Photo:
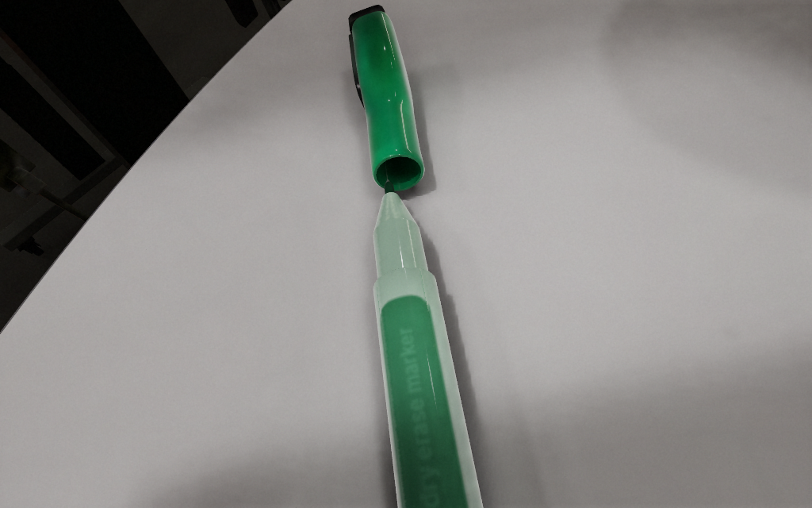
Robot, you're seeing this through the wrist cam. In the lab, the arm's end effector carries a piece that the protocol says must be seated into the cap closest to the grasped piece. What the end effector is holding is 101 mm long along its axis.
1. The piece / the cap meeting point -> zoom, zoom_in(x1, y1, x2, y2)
zoom_in(280, 100, 500, 320)
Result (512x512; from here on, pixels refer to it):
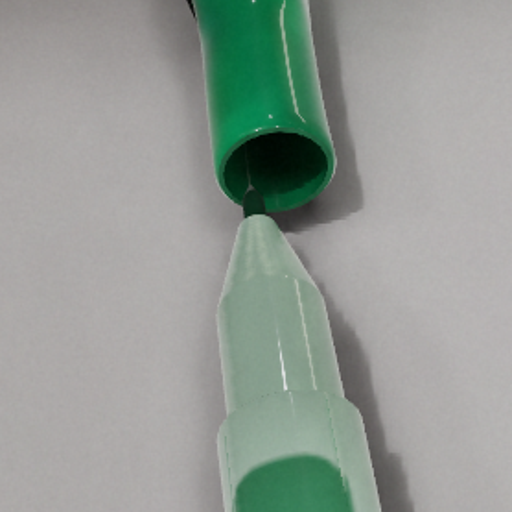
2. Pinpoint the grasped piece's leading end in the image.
[250, 183]
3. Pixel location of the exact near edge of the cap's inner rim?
[269, 132]
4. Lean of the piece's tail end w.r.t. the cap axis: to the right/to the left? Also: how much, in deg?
0°
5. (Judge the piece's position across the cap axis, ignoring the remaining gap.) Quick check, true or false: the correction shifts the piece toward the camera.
False
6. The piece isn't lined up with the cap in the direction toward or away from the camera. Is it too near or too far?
Too near
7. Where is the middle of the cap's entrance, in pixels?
[275, 171]
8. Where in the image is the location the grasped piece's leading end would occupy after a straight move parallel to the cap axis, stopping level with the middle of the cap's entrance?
[246, 162]
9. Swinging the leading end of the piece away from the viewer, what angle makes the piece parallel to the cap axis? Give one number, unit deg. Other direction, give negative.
-1
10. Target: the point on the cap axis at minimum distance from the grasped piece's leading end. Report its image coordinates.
[279, 192]
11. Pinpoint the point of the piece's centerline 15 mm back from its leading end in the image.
[272, 322]
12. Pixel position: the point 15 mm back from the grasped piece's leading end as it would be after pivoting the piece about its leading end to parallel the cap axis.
[272, 325]
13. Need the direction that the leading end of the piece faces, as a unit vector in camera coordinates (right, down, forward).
[-0.13, -0.79, 0.60]
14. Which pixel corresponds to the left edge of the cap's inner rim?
[223, 180]
